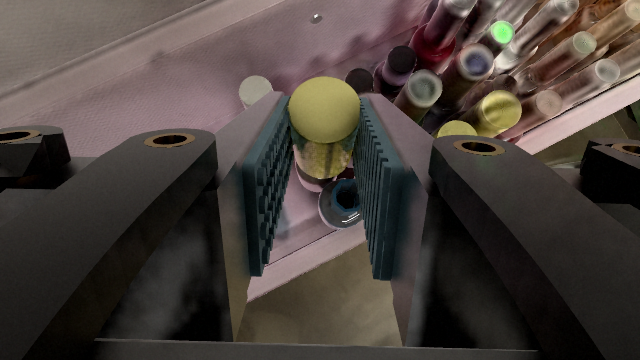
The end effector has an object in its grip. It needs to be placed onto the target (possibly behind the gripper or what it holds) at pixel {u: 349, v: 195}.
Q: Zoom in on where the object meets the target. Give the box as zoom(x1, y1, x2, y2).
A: zoom(230, 70, 420, 260)
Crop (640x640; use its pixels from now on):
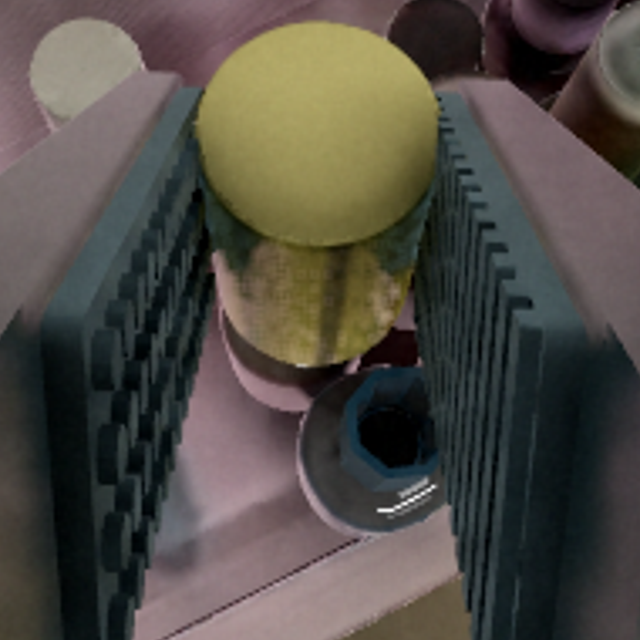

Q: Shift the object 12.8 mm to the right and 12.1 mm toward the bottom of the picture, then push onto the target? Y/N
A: No. Swing the object's upper end 6° toward the bottom of the picture, pivoting on its bottom. Then make that move, and slide it straight on.

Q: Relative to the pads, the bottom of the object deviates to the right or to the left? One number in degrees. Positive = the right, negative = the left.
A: -1
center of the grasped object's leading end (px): (312, 275)
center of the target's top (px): (402, 422)
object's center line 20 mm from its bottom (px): (315, 202)
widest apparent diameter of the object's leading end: 191 px
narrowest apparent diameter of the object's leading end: 179 px
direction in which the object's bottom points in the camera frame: [-0.01, 0.26, 0.96]
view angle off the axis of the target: 8°
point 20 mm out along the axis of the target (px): (416, 403)
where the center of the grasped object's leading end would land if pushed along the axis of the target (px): (309, 336)
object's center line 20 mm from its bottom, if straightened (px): (315, 224)
